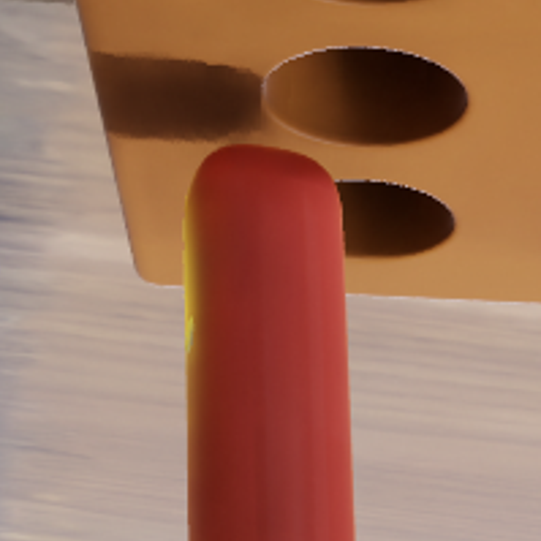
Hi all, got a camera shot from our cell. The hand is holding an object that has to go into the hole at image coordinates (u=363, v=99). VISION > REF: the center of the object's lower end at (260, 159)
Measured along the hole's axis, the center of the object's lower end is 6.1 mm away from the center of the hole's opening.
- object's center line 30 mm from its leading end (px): (243, 473)

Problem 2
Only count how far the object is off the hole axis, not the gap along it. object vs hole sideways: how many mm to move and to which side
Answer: 10 mm, right

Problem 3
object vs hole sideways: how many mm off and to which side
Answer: 10 mm, left
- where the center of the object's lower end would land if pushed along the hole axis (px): (264, 103)
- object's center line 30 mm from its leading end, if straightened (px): (240, 474)
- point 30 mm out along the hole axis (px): (355, 403)

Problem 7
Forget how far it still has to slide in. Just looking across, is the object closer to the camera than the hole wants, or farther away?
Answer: farther away

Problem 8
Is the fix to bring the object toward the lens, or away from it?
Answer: Toward the lens, 2 mm.
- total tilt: 1 degree
